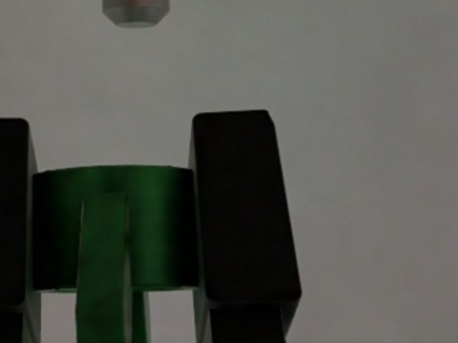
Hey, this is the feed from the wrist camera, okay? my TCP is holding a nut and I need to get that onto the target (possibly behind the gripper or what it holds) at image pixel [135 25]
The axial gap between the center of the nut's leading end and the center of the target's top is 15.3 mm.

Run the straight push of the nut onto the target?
Not yet. Swing the nut's tail end 2.4 deg to the left and 5.0 deg further from the camera, pivoting on its leading end. Shift the nut 2.1 mm to the right. Then push it straight on.
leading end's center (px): [114, 175]
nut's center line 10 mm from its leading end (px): [117, 279]
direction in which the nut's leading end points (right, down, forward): [-0.02, -0.95, 0.30]
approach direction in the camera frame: [0.02, -0.98, 0.21]
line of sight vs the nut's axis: 82.4 deg
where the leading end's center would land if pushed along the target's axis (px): [115, 24]
